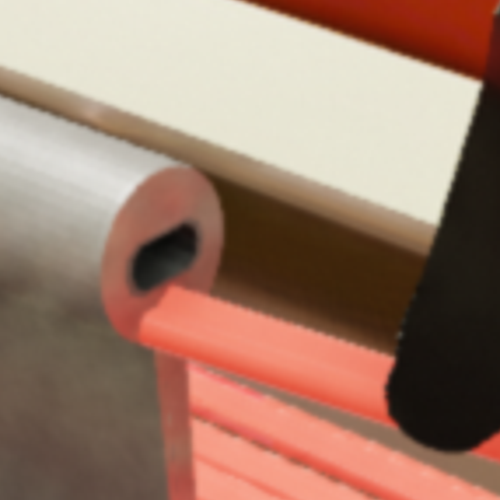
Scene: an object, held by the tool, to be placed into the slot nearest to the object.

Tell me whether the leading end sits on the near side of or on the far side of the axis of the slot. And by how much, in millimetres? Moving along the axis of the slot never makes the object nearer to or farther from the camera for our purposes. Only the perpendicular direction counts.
0.7 mm to the near side
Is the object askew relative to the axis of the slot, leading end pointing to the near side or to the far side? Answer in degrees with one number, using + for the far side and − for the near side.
-16
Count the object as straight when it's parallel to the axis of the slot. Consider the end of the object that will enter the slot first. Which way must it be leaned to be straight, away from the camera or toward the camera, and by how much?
Away from the camera, 16°
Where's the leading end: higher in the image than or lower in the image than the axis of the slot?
lower
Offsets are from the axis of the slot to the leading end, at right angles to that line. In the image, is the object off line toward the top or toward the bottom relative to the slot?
Toward the bottom
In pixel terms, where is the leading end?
(157, 314)
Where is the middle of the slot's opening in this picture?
(165, 257)
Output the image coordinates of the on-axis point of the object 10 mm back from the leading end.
(281, 355)
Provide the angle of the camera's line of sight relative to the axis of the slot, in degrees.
54
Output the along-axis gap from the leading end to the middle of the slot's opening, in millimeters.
1.6
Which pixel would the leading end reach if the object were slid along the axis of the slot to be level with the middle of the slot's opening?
(141, 307)
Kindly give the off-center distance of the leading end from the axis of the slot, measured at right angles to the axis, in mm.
4.3
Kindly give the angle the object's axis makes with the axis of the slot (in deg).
17
